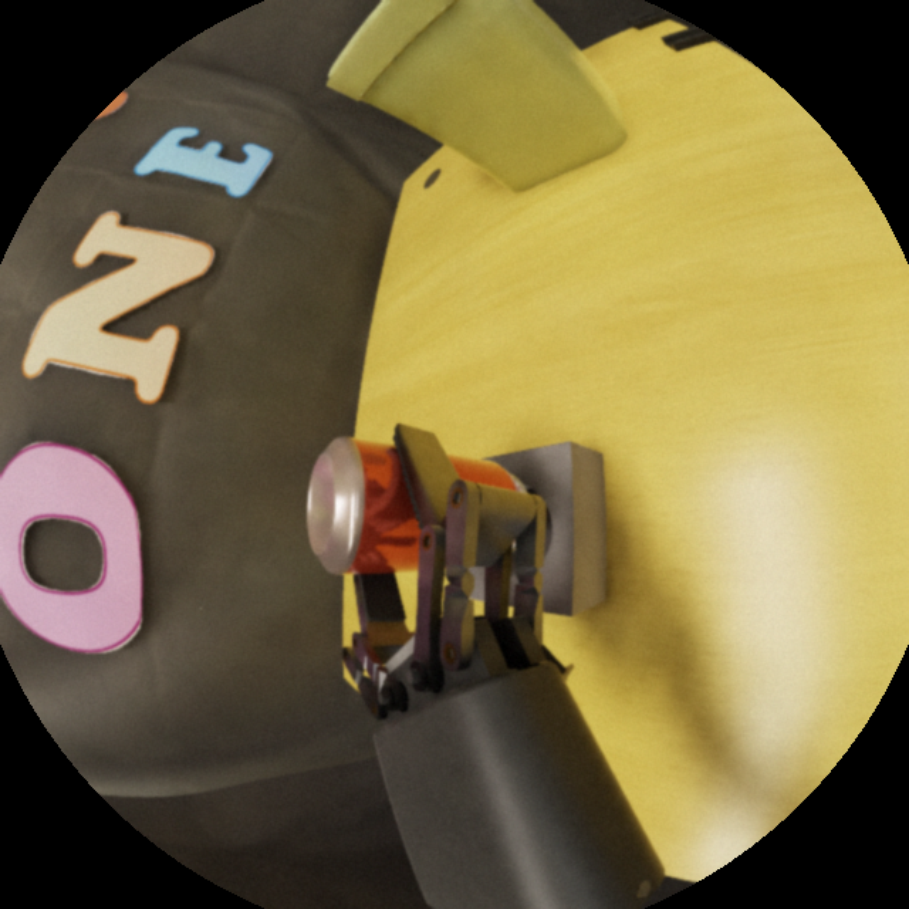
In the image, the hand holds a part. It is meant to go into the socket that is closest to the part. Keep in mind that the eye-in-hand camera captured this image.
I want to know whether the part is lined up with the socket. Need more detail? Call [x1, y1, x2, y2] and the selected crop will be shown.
[180, 170, 660, 650]
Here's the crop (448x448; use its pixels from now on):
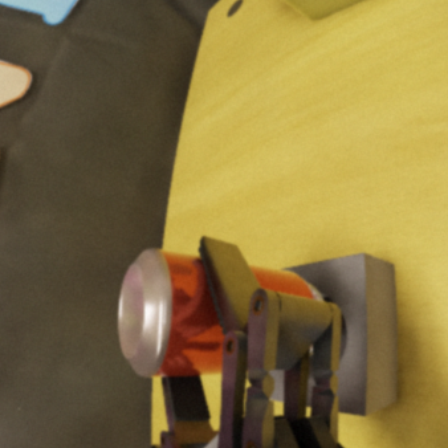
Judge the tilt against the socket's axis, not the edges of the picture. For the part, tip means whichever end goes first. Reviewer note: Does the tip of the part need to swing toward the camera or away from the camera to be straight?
The tip needs to swing 4° away from the camera.
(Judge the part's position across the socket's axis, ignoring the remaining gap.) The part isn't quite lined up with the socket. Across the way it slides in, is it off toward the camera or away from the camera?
toward
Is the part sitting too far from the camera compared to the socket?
No
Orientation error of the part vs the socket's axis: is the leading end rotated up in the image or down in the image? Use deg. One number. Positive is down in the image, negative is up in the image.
0
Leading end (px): [297, 320]
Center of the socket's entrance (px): [309, 335]
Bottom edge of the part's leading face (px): [296, 358]
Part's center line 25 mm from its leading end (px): [269, 319]
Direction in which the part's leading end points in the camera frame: [0.79, 0.14, 0.60]
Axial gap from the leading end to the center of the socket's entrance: 26 mm
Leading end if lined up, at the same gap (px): [286, 336]
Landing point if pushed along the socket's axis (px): [319, 320]
